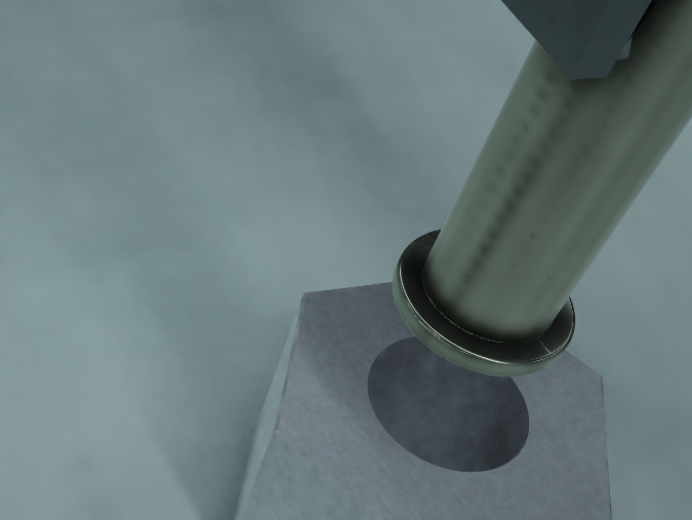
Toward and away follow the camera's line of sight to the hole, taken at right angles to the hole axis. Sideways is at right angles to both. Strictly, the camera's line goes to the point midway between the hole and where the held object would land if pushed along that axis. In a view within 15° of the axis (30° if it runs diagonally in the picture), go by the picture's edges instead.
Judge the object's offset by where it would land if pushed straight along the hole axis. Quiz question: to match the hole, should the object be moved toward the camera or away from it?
Away from it
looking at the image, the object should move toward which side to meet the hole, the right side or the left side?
the right side
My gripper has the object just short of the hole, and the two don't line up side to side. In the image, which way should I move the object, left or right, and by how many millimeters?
Right, 3.2 mm
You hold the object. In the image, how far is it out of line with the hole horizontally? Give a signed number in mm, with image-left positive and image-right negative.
+3.2 mm
